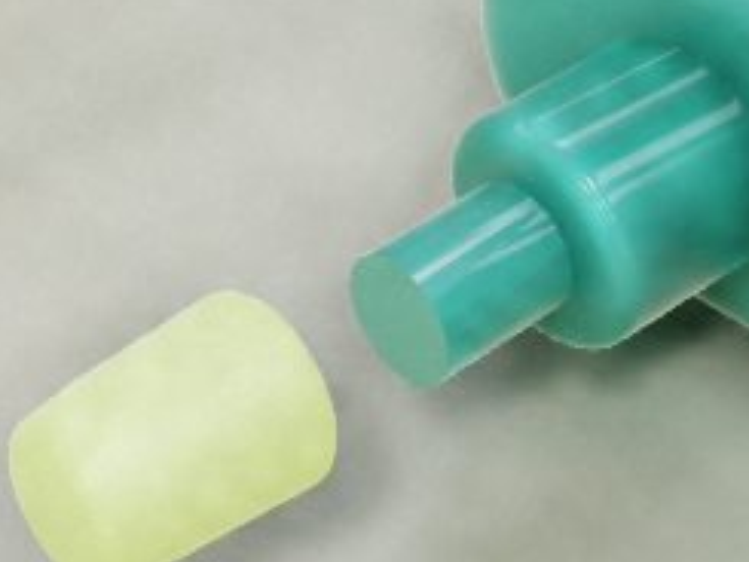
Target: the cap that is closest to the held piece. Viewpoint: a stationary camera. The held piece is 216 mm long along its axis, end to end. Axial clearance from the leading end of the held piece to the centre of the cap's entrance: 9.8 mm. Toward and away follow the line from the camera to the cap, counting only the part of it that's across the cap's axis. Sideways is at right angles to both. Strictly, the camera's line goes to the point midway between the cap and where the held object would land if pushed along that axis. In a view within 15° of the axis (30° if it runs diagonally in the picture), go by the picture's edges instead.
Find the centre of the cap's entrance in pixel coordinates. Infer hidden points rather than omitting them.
(274, 381)
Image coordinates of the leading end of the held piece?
(397, 321)
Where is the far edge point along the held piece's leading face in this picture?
(367, 338)
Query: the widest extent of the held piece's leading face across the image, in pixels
147
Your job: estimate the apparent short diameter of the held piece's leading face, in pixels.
72
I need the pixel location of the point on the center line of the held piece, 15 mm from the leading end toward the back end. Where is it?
(577, 211)
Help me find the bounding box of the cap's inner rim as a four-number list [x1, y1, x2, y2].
[221, 302, 330, 461]
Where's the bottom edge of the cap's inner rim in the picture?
(318, 459)
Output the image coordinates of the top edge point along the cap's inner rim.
(231, 305)
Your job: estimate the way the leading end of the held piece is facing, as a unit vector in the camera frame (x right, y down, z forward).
[-0.75, 0.37, -0.54]
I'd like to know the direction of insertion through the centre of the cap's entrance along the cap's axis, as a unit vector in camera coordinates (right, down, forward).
[-0.75, 0.35, -0.56]
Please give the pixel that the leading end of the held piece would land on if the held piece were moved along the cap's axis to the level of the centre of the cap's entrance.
(267, 397)
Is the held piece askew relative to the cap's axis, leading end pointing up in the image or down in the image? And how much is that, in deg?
1 degree down
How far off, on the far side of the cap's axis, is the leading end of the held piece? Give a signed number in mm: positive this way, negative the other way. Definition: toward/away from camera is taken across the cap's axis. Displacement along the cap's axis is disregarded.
1.6
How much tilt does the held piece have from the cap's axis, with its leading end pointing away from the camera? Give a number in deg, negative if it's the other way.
1
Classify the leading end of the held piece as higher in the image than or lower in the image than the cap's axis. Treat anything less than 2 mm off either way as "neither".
neither
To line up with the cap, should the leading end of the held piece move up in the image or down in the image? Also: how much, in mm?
0.5 mm up
